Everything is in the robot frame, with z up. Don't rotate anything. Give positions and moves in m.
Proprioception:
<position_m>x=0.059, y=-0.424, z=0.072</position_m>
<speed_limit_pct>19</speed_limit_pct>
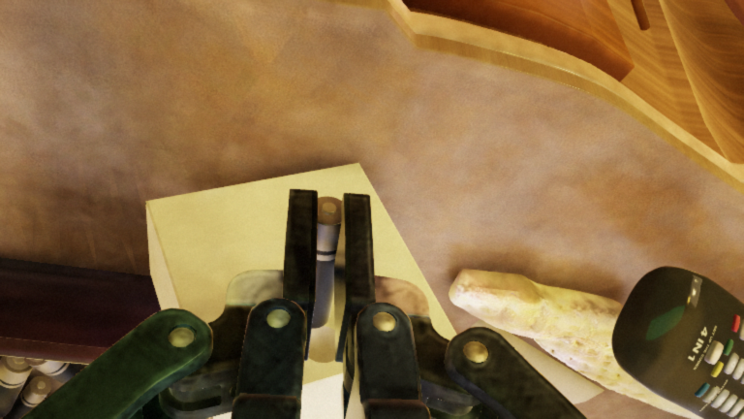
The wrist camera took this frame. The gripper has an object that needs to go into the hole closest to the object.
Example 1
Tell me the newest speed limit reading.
19%
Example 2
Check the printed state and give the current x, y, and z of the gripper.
x=0.059, y=-0.424, z=0.072
